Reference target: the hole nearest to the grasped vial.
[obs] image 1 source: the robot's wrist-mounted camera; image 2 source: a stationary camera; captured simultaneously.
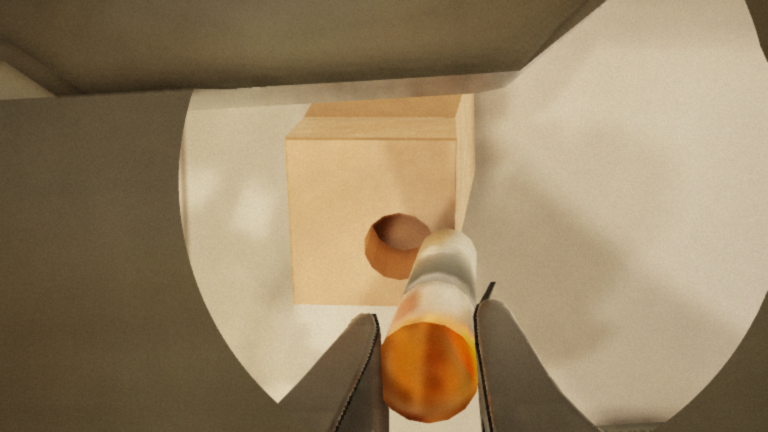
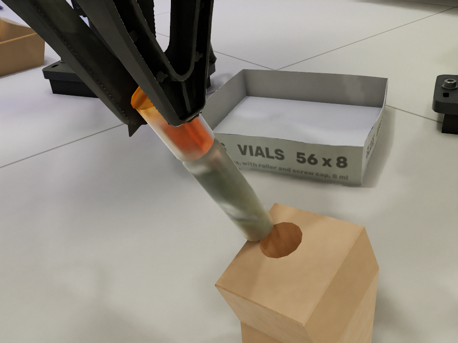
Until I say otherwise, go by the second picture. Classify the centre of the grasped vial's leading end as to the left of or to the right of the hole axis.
Left
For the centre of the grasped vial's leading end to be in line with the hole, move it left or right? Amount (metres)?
0.0053 m right
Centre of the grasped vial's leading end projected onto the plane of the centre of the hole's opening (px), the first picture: x=447, y=254
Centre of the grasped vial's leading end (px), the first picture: x=447, y=256
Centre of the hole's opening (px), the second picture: x=280, y=239
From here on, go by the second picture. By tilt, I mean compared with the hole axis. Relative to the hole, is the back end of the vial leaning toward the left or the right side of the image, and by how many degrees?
Toward the left side, 5.4 degrees
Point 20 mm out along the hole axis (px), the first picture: x=394, y=277
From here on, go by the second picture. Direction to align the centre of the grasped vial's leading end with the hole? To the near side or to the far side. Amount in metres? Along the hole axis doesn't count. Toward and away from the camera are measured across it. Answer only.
0.0111 m to the near side
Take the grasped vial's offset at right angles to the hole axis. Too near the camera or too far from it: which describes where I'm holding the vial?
Too far from it.
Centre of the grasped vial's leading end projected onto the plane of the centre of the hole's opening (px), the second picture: x=259, y=228
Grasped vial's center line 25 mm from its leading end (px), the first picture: x=443, y=281
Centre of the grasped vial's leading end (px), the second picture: x=258, y=226
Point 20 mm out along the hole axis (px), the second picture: x=262, y=205
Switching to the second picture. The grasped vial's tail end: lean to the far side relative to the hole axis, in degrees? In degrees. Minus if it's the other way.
-6.9
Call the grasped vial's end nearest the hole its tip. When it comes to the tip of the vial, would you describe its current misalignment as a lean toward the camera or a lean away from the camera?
Away
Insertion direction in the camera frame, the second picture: [0.39, 0.71, 0.59]
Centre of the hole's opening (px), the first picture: x=399, y=247
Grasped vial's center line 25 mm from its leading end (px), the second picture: x=232, y=192
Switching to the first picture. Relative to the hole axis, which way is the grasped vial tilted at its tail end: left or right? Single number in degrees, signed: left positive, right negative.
3.2
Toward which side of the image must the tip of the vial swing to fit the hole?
Left
